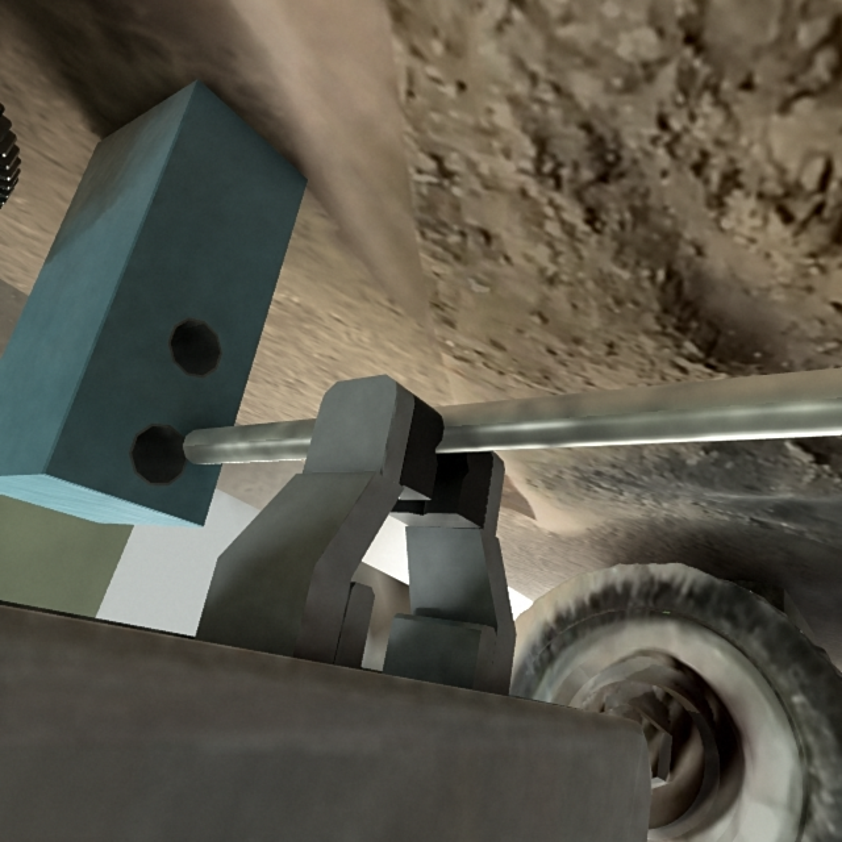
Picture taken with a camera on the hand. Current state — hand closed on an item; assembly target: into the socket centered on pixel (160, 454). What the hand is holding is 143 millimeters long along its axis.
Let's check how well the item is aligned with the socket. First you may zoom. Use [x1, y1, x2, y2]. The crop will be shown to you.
[90, 360, 290, 560]
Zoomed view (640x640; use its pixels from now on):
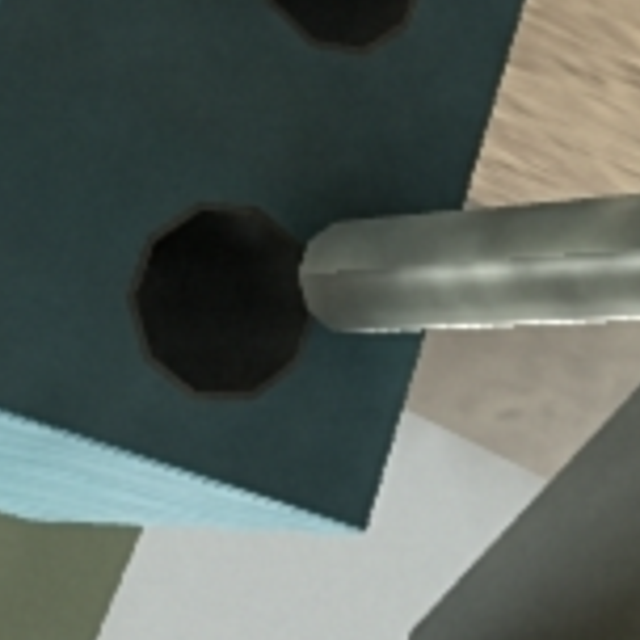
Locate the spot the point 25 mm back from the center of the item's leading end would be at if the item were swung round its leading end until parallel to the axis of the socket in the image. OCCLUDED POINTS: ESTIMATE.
(553, 261)
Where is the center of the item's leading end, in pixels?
(348, 277)
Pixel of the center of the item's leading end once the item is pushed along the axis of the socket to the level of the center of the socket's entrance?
(343, 277)
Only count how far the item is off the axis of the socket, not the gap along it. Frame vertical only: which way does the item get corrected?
Toward the bottom
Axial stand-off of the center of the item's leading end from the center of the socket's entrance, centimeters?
0.06 cm
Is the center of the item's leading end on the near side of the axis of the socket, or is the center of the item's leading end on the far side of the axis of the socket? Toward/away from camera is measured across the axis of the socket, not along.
far side
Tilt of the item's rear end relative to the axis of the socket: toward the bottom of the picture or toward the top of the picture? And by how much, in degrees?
0°
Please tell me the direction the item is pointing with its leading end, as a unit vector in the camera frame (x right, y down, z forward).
[-0.81, 0.07, 0.59]
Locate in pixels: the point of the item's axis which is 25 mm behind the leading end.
(558, 262)
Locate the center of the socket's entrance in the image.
(226, 302)
